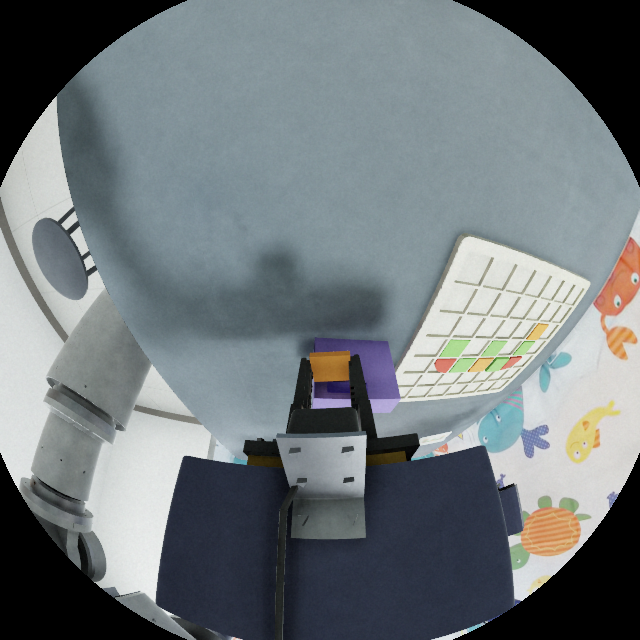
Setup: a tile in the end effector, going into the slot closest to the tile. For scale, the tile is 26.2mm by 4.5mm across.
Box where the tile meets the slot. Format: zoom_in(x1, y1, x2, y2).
zoom_in(260, 300, 380, 420)
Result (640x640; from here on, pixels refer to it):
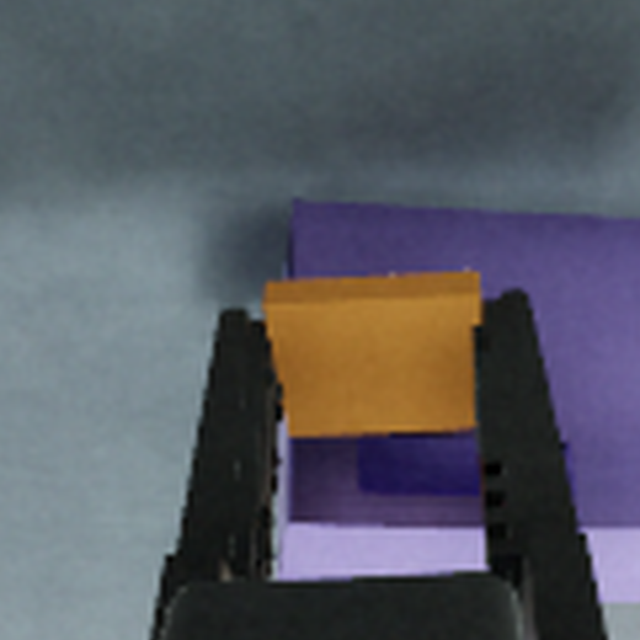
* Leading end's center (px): [385, 420]
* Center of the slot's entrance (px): [467, 467]
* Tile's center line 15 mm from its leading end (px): [377, 348]
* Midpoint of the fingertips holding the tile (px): [377, 347]
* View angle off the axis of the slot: 32 degrees
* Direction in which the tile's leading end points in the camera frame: [0.10, 0.78, 0.61]
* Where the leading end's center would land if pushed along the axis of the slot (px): [377, 452]
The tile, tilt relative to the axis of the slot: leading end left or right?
Right
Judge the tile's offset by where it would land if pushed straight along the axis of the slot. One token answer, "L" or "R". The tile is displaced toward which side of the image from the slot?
L
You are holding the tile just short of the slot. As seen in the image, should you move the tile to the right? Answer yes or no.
Yes
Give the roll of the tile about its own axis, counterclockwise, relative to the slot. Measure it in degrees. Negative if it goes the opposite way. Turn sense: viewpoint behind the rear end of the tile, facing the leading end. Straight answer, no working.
-2
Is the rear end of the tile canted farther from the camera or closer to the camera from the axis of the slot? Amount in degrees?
3 degrees farther
